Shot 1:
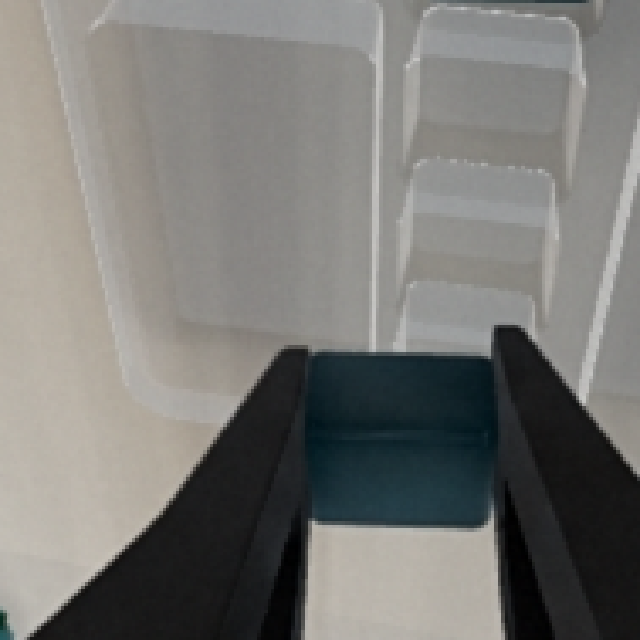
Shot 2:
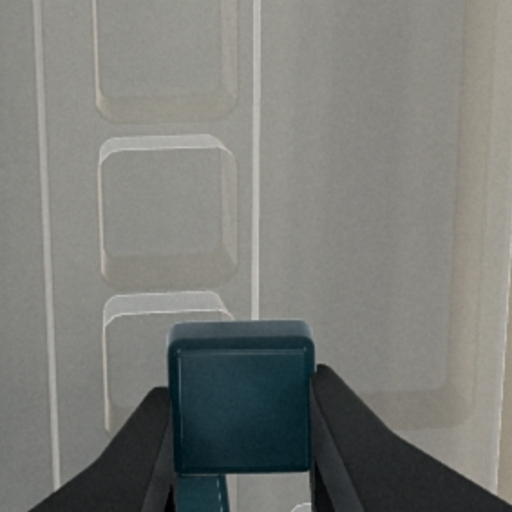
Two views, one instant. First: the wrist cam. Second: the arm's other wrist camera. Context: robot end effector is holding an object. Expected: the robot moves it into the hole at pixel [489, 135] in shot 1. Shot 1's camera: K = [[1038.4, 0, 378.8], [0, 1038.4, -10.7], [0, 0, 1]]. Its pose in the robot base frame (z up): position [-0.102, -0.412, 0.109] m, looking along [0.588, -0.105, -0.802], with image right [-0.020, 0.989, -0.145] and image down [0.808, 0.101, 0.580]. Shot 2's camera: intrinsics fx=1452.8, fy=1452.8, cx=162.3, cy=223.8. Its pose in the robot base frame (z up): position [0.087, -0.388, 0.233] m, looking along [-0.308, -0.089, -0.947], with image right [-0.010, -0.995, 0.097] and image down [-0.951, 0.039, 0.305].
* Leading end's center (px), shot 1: (400, 398)
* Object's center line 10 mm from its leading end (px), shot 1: (399, 487)
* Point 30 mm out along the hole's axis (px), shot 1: (471, 337)
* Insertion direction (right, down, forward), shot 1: [0.14, -0.58, 0.80]
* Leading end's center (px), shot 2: (240, 383)
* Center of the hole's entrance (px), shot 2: (171, 378)
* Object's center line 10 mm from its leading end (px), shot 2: (242, 412)
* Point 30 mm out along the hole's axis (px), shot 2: (192, 461)
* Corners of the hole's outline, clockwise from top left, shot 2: (102, 315), (238, 309), (237, 438), (105, 445)
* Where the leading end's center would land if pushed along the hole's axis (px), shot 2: (212, 307)
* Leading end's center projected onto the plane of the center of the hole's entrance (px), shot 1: (429, 195)
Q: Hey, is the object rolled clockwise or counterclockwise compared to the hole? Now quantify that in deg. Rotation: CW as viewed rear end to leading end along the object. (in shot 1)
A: Counterclockwise, 1°
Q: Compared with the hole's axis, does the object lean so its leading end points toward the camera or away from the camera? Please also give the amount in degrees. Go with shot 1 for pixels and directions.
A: Toward, 1°
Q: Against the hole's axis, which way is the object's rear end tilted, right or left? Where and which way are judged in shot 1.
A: Right
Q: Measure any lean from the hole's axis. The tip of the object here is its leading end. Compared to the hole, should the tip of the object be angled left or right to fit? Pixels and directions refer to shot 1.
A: Right.
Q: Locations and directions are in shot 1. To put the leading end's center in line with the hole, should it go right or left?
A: Right
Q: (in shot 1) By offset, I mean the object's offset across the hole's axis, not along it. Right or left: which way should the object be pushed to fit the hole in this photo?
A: It should be pushed to the right.
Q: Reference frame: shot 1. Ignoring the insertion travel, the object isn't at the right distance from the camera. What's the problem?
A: It's too far from the camera.
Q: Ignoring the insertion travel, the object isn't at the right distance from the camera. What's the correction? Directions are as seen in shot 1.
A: Bring it closer to the camera.
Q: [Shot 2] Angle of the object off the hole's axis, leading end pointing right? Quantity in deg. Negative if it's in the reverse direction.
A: 6
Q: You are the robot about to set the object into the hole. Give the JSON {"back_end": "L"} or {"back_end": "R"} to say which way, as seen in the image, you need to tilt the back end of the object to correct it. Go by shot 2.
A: {"back_end": "R"}
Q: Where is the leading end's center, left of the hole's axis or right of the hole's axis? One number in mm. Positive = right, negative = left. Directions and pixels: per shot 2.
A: 9.9
